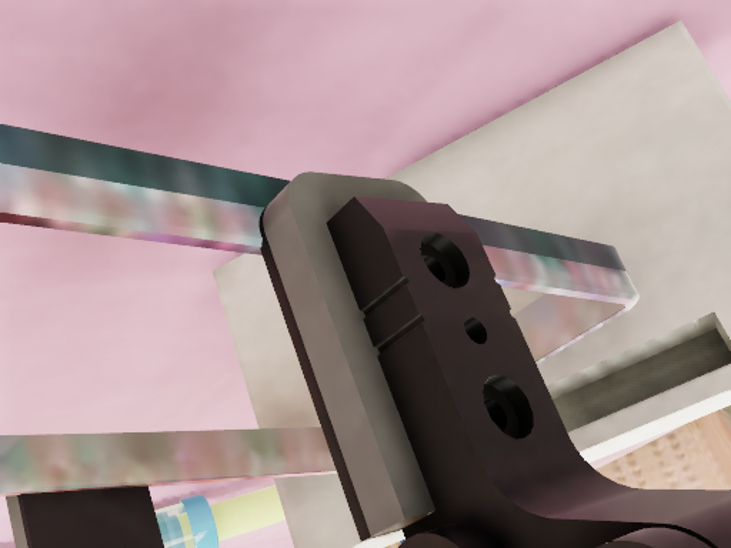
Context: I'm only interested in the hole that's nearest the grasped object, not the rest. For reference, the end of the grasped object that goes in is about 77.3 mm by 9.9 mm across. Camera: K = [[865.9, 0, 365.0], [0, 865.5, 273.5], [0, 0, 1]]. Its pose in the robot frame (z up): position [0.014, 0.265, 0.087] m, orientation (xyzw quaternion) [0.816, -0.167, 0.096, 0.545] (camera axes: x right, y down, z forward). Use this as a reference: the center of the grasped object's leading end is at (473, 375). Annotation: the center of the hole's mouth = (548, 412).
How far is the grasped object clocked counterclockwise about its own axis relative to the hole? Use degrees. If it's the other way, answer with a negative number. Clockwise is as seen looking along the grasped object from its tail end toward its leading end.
-1.1
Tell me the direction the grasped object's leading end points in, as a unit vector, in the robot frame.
[0.63, -0.77, 0.10]
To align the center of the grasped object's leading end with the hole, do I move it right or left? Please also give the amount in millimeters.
Right, 8.7 mm
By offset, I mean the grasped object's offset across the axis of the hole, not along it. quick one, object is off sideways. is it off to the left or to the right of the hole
to the left
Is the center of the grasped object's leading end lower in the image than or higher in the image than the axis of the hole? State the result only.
Higher
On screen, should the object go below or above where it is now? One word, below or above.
below
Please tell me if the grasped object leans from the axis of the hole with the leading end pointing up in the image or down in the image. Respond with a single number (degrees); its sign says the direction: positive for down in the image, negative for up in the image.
-3.8
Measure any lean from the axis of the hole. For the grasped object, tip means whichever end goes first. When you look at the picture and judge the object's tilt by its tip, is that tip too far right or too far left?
The tip is too far right.
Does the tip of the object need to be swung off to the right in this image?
No.
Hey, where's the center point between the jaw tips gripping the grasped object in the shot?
(173, 340)
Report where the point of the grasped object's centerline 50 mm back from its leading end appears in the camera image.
(254, 363)
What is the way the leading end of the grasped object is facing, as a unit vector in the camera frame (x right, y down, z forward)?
[0.74, 0.11, 0.66]
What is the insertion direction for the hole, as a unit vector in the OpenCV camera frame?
[0.39, 0.25, 0.89]
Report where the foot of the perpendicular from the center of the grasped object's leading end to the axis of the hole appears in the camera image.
(520, 397)
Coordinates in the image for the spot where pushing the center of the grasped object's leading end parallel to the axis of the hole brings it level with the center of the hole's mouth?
(506, 392)
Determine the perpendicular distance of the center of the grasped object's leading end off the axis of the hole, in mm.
9.8 mm
